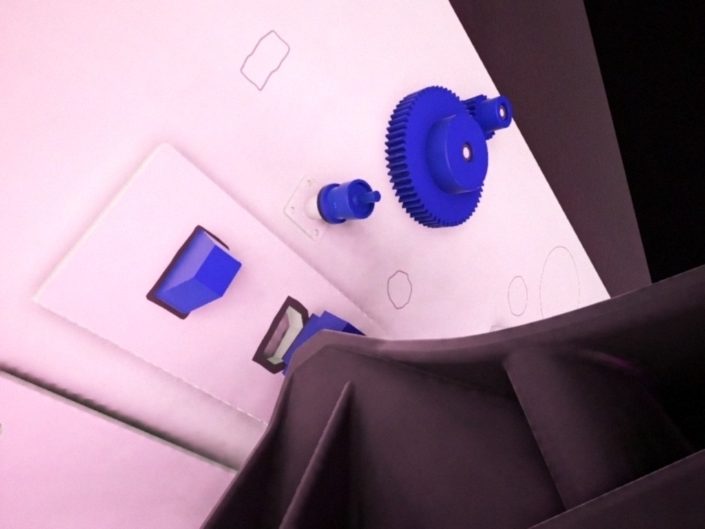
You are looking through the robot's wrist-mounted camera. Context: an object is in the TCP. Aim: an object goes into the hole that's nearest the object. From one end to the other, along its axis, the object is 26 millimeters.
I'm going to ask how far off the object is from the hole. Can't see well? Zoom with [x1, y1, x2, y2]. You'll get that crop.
[200, 290, 340, 430]
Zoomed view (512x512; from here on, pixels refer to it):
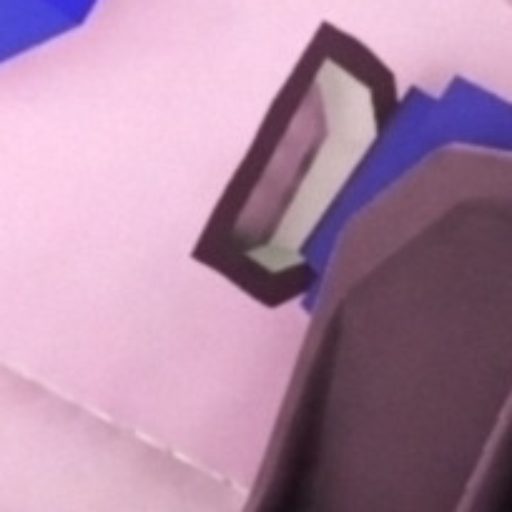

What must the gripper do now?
Tilt the object's rear end 11° up in the image and 15° away from the camera, pivoting on its leading end. Shift the object 2.4 mm towards the camera. Then slide it straight in.

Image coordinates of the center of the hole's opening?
(316, 172)

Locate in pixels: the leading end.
(390, 190)

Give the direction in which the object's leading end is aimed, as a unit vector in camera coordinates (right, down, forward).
[-0.43, -0.10, 0.90]

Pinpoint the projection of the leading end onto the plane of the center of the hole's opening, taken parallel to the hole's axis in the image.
(337, 180)
